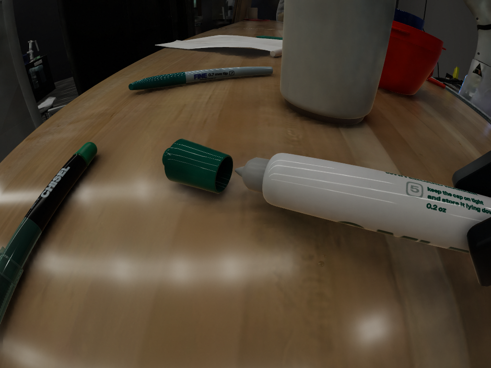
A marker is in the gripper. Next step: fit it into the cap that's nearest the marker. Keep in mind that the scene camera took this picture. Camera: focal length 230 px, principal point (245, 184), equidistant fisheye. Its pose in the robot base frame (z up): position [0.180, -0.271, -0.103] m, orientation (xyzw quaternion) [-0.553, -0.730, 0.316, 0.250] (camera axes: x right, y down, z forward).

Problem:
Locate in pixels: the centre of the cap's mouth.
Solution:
(224, 174)
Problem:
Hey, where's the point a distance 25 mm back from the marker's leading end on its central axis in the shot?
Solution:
(301, 183)
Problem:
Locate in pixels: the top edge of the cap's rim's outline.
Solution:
(229, 156)
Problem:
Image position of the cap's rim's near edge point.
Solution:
(217, 172)
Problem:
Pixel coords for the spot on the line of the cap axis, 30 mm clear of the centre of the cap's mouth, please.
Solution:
(302, 198)
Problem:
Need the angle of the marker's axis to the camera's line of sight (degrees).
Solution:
58 deg
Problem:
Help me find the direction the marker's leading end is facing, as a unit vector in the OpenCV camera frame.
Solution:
[-0.85, -0.20, 0.49]
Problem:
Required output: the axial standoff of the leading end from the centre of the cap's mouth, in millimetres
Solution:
4.1 mm
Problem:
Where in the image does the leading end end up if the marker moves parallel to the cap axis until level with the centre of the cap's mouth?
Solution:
(225, 167)
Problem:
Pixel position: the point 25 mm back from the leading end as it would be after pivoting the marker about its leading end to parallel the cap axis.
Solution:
(302, 190)
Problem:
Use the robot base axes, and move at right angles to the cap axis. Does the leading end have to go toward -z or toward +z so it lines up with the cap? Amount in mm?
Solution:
-z, 2.5 mm
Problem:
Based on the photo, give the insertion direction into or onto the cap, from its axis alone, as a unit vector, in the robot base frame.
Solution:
[-0.15, -0.99, 0.00]
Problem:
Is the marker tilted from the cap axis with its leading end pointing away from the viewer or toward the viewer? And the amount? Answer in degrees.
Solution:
away, 12 deg
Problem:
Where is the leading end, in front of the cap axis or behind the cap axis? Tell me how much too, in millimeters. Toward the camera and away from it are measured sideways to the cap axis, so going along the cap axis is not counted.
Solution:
in front, 0.8 mm
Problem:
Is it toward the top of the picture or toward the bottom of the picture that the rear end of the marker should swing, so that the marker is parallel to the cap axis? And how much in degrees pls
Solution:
down, 4 deg
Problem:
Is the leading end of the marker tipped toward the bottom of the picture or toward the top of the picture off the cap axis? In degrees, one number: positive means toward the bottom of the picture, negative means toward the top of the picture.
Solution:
4
